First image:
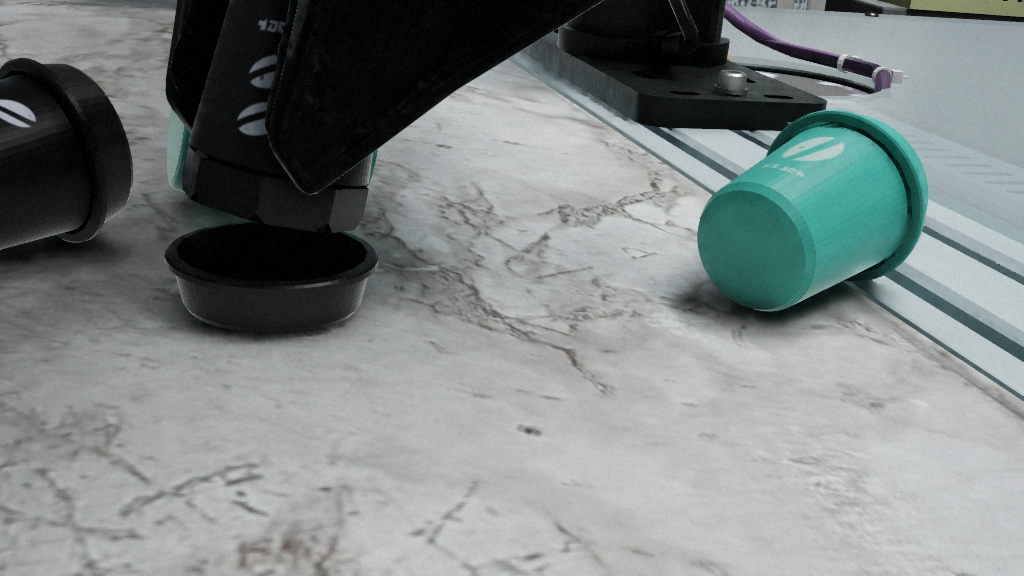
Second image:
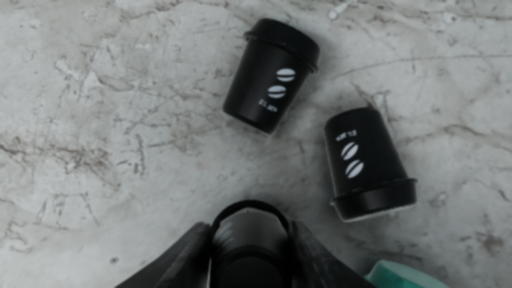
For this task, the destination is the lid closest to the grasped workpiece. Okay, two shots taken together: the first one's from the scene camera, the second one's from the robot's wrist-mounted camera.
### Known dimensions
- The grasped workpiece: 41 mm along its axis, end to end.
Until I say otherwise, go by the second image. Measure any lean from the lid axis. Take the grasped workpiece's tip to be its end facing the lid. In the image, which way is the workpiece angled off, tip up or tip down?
Tip up
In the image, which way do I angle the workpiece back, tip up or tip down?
Tip down
